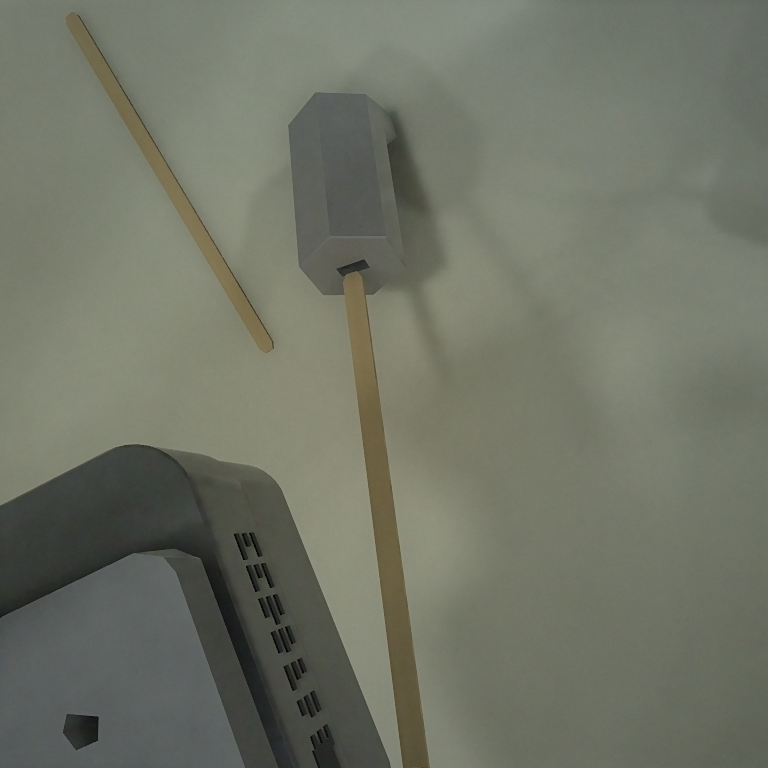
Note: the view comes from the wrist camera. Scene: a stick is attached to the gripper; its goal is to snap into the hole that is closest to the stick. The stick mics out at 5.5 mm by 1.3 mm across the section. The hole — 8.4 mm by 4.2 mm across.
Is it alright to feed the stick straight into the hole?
Not yet. Swing the stick's rear end 5 degrees toward the viewer, pivoting on its leading end. Then push it straight in.
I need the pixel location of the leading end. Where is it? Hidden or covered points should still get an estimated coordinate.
[352, 273]
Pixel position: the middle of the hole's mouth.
[353, 268]
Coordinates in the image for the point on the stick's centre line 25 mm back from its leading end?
[362, 355]
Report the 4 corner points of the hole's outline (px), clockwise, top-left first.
[336, 268], [364, 259], [370, 267], [342, 276]
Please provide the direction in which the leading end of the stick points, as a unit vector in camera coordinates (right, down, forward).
[-0.13, -0.90, 0.41]
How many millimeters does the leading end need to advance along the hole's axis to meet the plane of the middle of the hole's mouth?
1.6 mm
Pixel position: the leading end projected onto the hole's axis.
[353, 272]
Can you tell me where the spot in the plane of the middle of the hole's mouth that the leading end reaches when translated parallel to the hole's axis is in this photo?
[351, 269]
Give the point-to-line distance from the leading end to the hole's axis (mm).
0.6
